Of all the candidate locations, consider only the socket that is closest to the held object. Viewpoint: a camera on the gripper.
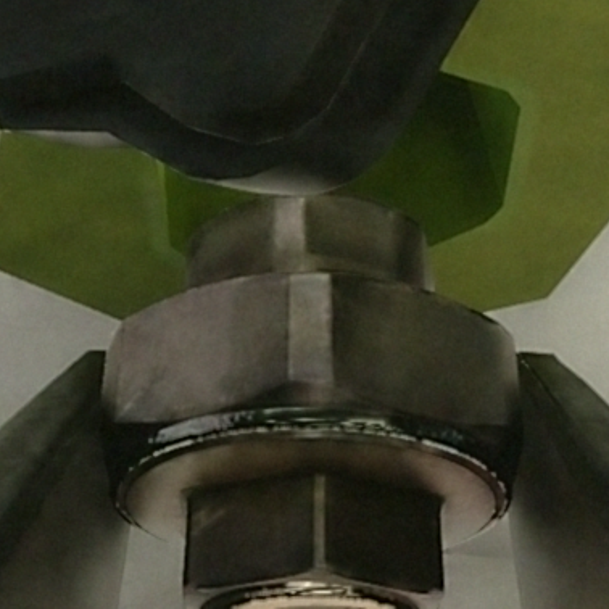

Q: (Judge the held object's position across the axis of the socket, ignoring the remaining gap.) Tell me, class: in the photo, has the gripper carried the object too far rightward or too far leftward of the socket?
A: It has carried it too far leftward.

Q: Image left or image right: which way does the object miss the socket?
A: Image left

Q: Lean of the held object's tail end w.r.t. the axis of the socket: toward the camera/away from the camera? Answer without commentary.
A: Away

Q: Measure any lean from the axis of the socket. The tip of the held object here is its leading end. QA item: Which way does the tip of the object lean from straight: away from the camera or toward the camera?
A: The tip leans 3° toward the camera.

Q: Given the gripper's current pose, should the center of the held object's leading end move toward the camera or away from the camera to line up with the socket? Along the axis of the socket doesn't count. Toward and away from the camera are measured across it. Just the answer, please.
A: Away

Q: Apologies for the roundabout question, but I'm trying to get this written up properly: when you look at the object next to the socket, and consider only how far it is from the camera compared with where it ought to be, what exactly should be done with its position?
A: Move it farther from the camera
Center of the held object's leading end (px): [312, 246]
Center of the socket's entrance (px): [338, 178]
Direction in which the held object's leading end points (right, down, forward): [0.01, -0.76, 0.65]
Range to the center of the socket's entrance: 15.1 cm
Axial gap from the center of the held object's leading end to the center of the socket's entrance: 8.9 mm
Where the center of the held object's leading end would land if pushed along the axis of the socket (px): [301, 180]
